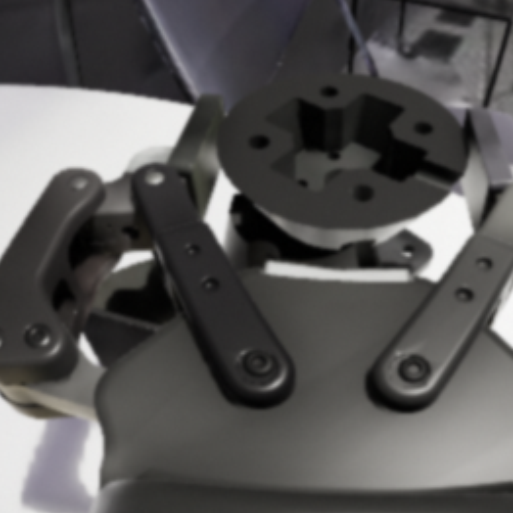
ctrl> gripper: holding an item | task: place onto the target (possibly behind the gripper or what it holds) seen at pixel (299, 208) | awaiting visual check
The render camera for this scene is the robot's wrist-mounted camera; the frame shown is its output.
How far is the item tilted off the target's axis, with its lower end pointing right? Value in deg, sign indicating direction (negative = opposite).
0.5
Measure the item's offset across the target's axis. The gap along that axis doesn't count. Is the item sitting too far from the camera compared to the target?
No
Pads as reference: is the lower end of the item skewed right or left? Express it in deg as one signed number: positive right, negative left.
-0.1
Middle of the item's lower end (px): (340, 195)
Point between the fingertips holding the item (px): (344, 112)
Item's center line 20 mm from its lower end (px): (342, 148)
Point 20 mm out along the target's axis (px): (299, 163)
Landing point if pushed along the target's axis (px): (338, 216)
